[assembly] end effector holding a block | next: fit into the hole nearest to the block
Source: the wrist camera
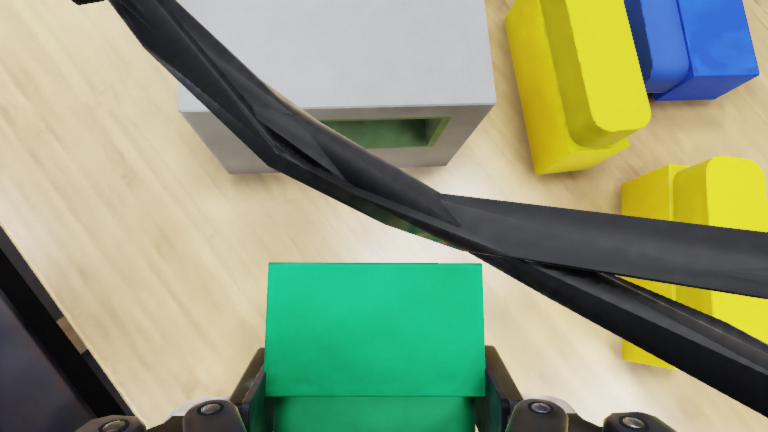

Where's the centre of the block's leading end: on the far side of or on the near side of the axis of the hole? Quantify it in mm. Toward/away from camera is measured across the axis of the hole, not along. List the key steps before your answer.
Leading end at (375, 266), hole at (359, 135)
Gap along the axis ≈ 57.3 mm
Pushed straight in, it lands at (364, 101)
Its miss has a component of 33.0 px to the near side
Scale that way ≈ 1.01 px/mm
Offset = 33.0 / 1.01 = 32.7 mm
Answer: Near side, 32.7 mm

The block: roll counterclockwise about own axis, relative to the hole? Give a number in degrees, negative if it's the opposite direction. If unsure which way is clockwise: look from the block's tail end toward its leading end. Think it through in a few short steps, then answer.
Across its leading end, its midline runs from (278, 265) to (472, 266)
Matched to the hole, that would run from (277, 265) to (470, 266)
So it's rolled about 5° counterclockwise
Answer: 5

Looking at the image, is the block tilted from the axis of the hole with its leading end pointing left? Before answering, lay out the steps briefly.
Leading end at (375, 266)
30 mm back along its center line: (375, 361)
If it were straight, that would be at (382, 361)
The difference has a component of 7.0 px left
At about 3.17 px/mm, that's 7.0 / 3.17 = 2.2 mm
Its tail end leans asin(2.2 / 30) = 4° that way, so its leading end points right
Answer: No
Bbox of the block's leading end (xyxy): [267, 262, 482, 269]
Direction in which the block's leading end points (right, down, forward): [0.00, -0.99, 0.17]
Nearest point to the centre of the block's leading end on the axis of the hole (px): (368, 273)
